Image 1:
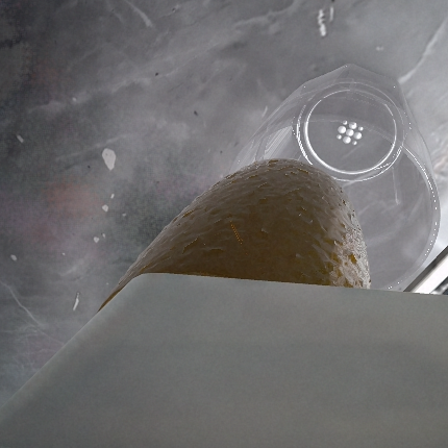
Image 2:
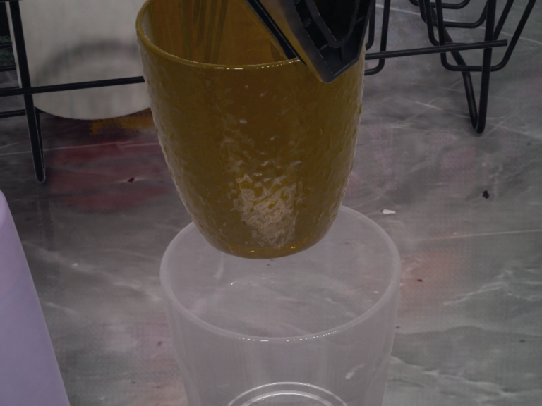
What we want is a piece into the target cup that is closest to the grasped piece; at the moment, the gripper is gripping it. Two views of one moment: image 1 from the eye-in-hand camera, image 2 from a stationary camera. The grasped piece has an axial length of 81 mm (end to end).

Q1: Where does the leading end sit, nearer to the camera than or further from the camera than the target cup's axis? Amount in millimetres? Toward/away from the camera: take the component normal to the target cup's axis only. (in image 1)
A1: 2 mm nearer

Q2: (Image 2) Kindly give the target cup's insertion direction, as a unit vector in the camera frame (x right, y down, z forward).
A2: [0.03, 0.82, 0.57]

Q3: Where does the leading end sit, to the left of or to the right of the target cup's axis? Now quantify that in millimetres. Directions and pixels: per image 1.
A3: 14 mm left

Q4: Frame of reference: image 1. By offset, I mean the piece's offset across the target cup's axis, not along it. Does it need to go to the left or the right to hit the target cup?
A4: right

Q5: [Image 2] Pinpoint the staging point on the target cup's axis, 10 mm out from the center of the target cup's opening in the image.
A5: [279, 239]

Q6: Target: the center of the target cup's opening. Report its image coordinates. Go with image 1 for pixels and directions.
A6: [327, 217]

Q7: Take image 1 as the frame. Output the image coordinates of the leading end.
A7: [289, 215]

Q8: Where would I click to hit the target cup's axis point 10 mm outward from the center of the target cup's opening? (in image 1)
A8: [324, 231]

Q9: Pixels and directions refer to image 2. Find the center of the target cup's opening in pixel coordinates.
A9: [280, 263]

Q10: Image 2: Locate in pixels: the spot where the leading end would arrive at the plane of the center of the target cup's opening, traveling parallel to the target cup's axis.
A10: [267, 240]

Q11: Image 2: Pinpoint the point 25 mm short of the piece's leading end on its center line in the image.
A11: [261, 159]

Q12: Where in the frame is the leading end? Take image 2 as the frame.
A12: [266, 218]

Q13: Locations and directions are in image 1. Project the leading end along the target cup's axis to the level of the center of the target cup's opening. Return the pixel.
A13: [293, 202]

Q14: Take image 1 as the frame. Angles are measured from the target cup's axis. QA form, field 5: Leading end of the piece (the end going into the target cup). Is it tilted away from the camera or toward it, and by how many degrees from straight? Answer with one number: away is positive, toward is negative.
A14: -1.6°

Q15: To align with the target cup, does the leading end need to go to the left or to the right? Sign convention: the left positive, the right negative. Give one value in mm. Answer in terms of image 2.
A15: -4

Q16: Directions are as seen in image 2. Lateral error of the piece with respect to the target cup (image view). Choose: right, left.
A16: Left
